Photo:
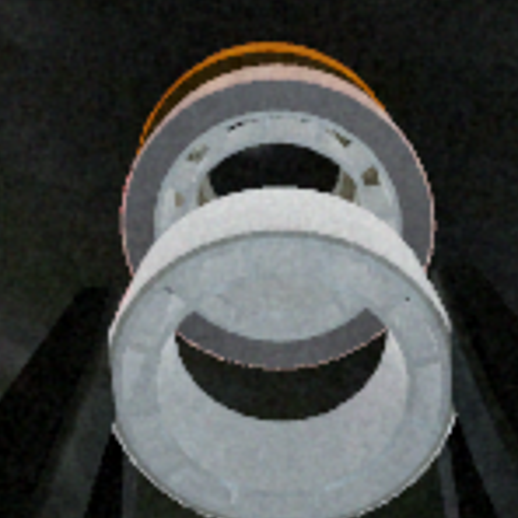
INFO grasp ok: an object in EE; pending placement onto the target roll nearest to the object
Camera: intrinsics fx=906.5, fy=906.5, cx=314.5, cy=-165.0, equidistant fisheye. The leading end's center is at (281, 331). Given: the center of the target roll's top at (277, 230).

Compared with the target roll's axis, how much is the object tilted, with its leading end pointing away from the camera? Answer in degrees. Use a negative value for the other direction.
0

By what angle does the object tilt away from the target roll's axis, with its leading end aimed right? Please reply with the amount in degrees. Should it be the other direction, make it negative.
0

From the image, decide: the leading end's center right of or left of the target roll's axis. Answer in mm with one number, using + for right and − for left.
0.4

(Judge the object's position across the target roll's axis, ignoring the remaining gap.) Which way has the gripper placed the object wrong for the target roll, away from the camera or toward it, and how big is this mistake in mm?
Away from the camera, 7.2 mm.

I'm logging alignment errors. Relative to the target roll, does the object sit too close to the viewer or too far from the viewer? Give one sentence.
It sits too far from the viewer.
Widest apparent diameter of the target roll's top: 315 px
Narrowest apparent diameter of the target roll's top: 292 px
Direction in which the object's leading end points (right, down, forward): [-0.04, 0.16, 0.99]
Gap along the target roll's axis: 20.4 mm
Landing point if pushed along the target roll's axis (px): (280, 277)
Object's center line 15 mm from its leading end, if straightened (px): (281, 383)
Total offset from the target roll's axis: 7.2 mm
